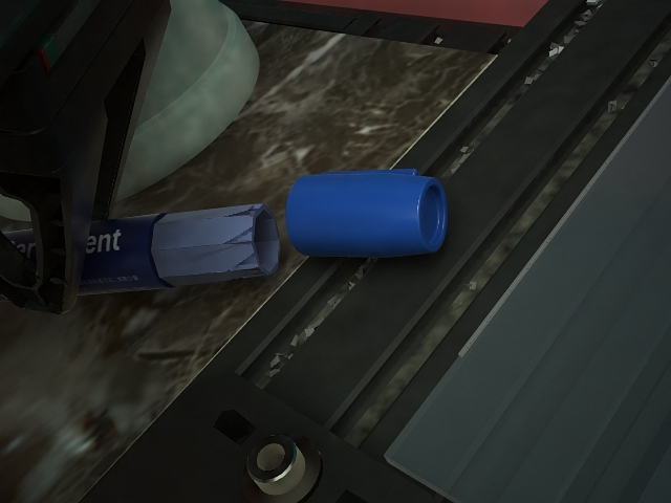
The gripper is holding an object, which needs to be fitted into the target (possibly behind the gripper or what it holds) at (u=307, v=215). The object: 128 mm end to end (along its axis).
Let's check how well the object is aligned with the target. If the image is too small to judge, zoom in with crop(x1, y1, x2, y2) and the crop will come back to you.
crop(50, 80, 400, 430)
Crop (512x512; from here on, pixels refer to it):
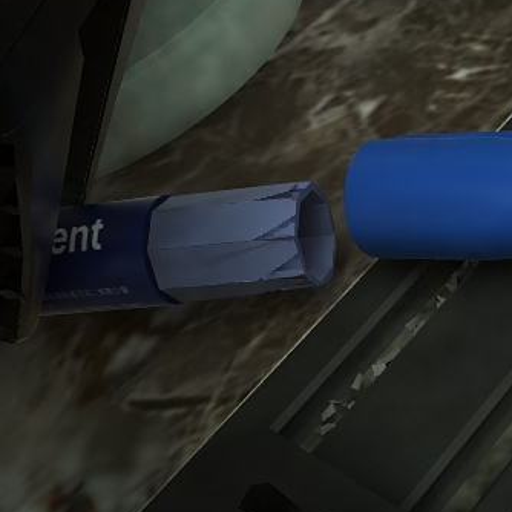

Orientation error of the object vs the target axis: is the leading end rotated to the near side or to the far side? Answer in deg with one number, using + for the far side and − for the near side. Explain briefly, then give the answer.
Leading end at [316, 234]
50 mm back along its center line: [68, 259]
If it were straight, that would be at [103, 231]
The difference has a component of 40.4 px to the near side
At about 4.02 px/mm, that's 40.4 / 4.02 = 10.0 mm
Its back end leans asin(10.0 / 50) = 12° that way, so its leading end points to the far side
So: 12

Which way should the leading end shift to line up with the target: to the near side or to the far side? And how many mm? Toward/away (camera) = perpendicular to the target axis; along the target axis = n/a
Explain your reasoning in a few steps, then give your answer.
Leading end at [316, 234], target at [375, 198]
Gap along the axis ≈ 5.5 mm
Pushed straight in, it lands at [344, 235]
Its miss has a component of 31.4 px to the near side
Scale that way ≈ 3.16 px/mm
Offset = 31.4 / 3.16 = 9.9 mm
So: far side, 9.9 mm
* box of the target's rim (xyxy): [345, 144, 403, 252]
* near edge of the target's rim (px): [345, 197]
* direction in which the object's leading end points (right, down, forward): [0.95, -0.09, -0.31]
